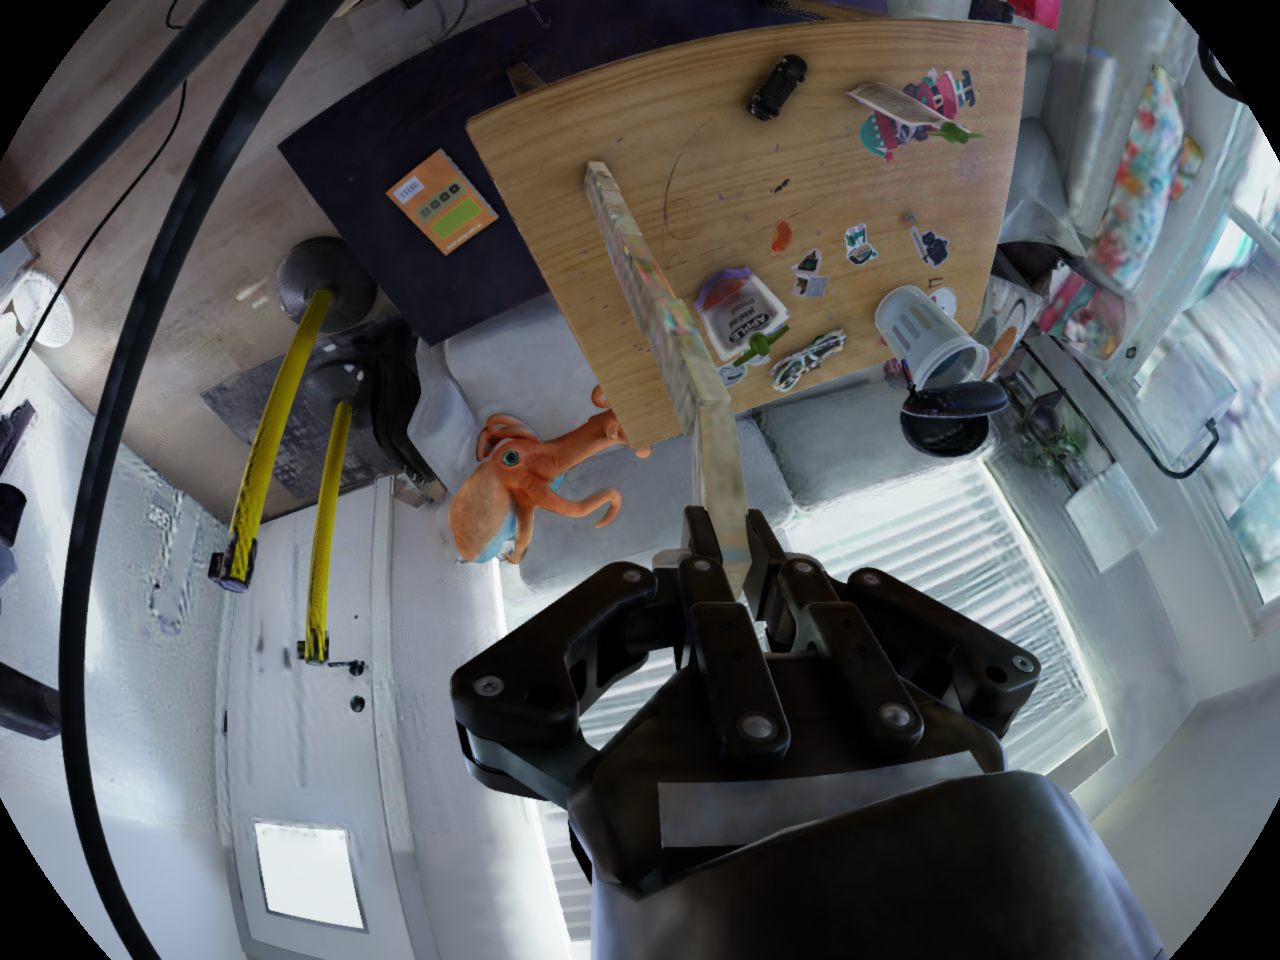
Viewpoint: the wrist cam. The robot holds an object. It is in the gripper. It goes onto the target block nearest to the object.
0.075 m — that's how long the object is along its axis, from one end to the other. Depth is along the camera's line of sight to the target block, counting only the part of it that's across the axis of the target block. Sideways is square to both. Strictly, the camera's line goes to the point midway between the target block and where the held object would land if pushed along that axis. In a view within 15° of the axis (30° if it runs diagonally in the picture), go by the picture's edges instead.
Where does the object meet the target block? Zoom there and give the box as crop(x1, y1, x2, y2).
crop(590, 310, 850, 570)
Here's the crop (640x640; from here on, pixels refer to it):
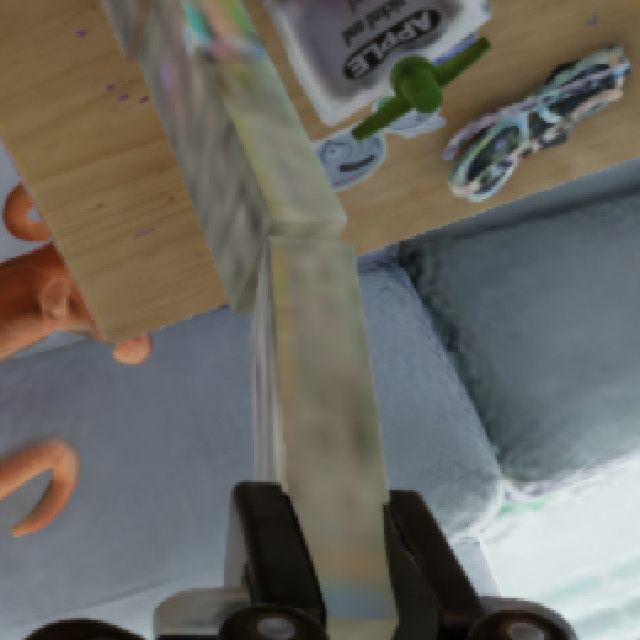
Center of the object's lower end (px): (299,294)
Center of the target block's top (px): (289,269)
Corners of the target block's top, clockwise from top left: (271,220), (350,219), (306,313), (231,316)
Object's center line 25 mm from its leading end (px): (308,397)
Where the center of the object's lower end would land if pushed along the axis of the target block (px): (286,263)
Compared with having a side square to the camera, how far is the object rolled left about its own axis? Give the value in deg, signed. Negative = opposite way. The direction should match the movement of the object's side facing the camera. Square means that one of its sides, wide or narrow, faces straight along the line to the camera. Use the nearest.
-12.3
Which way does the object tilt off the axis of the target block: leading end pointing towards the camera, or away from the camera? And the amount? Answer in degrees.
14.8° away
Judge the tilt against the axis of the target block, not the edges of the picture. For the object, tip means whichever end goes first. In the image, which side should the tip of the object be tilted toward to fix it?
Left
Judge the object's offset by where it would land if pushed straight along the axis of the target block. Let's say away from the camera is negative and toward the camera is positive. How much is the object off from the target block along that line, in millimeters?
+2.0 mm
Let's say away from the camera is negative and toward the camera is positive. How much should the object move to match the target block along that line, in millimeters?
-2.0 mm
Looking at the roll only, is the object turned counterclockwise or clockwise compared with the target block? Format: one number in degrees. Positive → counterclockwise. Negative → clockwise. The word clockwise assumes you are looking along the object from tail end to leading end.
8.3
